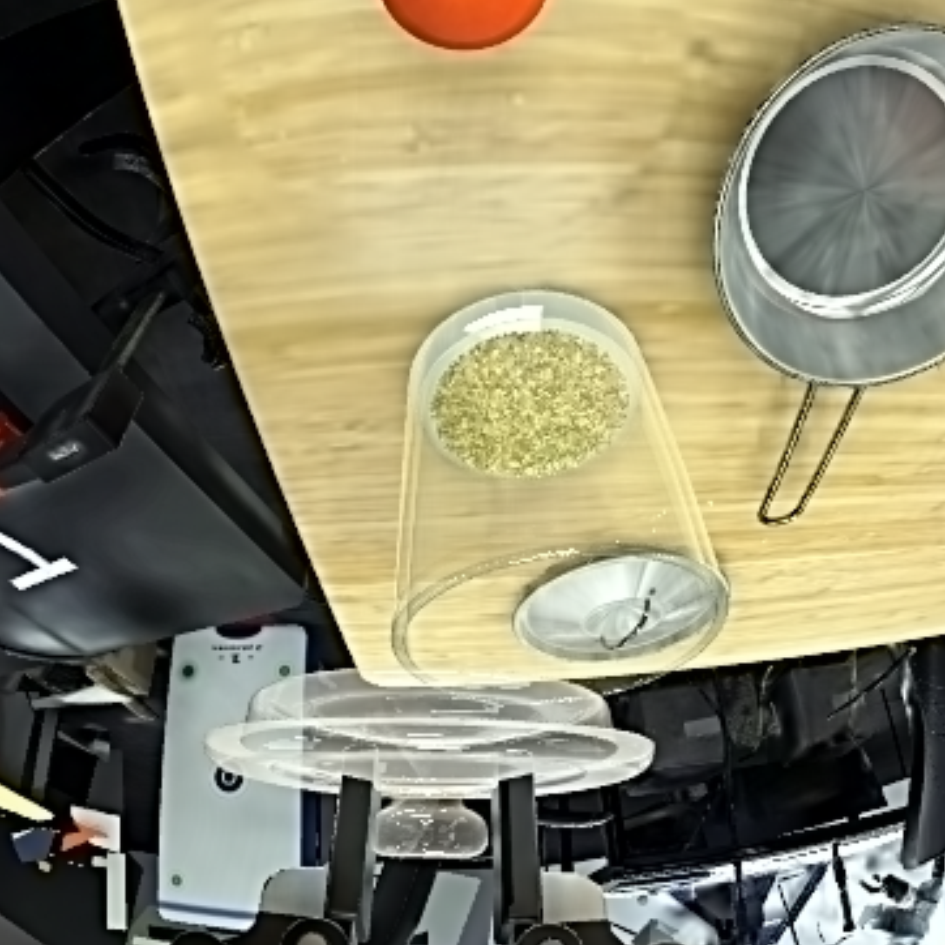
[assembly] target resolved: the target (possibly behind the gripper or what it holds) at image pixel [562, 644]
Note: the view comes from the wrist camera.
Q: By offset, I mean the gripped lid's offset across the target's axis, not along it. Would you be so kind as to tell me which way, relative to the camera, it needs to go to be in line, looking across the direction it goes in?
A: Away from the camera

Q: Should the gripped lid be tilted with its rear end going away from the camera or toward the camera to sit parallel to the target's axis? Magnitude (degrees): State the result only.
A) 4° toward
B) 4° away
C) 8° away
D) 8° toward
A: D

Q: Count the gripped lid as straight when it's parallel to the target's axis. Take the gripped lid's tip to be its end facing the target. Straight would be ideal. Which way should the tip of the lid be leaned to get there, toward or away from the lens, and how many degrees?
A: Away from the lens, 8°

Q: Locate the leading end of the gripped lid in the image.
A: (429, 712)

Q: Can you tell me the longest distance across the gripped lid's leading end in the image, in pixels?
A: 357

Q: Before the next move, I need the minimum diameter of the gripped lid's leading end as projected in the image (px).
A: 78

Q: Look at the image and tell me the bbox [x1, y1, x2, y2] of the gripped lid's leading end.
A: [251, 663, 608, 741]

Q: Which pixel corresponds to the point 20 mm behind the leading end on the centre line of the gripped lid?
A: (427, 805)

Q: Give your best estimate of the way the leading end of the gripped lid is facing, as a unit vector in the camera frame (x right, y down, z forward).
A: [0.02, -0.88, 0.48]

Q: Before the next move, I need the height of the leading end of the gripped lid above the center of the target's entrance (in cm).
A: 2.26

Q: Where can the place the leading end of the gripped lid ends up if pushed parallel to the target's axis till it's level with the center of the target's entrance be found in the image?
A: (429, 620)
